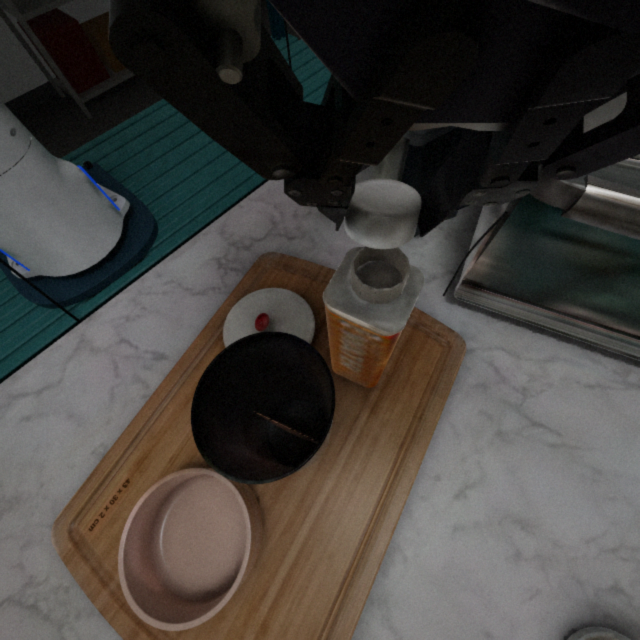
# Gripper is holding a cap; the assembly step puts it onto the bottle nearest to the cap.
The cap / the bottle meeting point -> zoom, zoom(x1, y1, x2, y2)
zoom(330, 160, 480, 310)
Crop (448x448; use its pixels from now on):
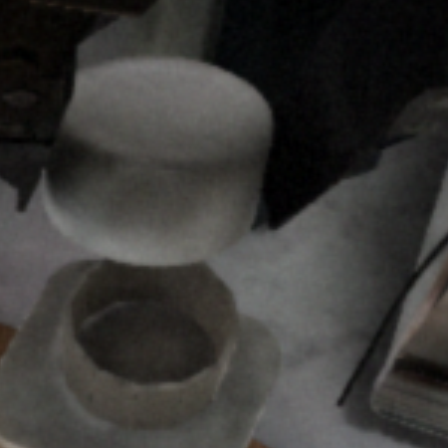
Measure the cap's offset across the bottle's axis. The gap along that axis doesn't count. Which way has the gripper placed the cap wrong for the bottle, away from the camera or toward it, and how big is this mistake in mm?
Away from the camera, 13.7 mm.
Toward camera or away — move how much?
13.7 mm toward the camera.
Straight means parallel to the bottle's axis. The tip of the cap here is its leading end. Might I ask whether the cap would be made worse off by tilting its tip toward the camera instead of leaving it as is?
Yes
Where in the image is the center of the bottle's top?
(151, 316)
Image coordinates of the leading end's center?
(147, 204)
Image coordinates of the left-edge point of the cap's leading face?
(43, 190)
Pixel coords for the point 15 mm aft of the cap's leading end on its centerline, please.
(158, 135)
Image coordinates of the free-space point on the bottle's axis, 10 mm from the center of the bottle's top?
(156, 287)
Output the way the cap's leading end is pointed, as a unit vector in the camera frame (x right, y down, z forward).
[0.00, 0.64, 0.77]
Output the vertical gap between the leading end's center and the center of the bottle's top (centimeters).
1.82
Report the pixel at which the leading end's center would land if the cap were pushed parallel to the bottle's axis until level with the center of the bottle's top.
(138, 262)
